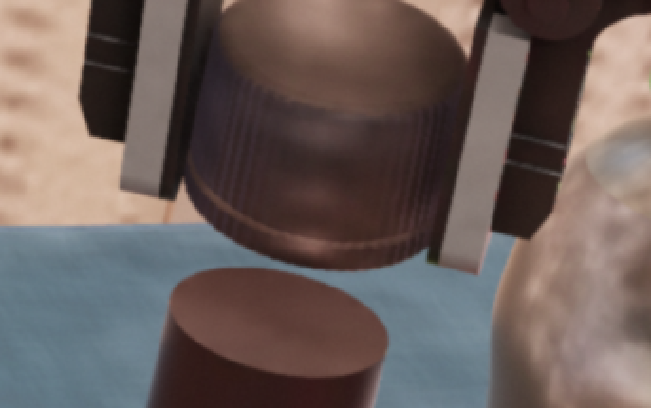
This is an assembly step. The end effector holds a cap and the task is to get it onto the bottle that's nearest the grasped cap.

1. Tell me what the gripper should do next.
Swing the cap's back end 7° farther from the camera, pivoting on its bottom. Shift the cap 0.9 mm left and 6.9 mm closer to the camera. Then push it straight on.
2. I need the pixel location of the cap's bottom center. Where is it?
[313, 200]
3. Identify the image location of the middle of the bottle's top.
[279, 320]
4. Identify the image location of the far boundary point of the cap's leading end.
[327, 133]
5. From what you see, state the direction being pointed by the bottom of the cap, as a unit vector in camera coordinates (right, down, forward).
[-0.18, 0.81, 0.55]
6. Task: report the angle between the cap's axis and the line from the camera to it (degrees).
58
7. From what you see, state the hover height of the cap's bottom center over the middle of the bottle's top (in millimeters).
13.8
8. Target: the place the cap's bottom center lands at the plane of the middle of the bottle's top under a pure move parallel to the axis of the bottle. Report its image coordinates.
[291, 297]
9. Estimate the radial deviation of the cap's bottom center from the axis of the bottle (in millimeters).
7.0
